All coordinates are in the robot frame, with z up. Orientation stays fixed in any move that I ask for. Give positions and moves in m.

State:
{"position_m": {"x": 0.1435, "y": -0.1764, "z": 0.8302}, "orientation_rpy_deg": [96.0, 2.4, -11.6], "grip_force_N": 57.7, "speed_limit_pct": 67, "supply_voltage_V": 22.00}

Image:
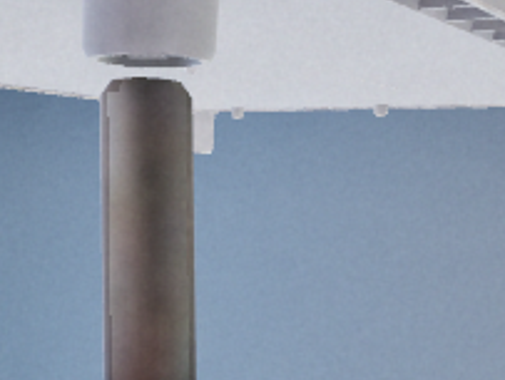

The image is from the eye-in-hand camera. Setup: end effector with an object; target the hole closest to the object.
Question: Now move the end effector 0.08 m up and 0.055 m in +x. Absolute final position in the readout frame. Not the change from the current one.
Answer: {"x": 0.1985, "y": -0.1764, "z": 0.9102}
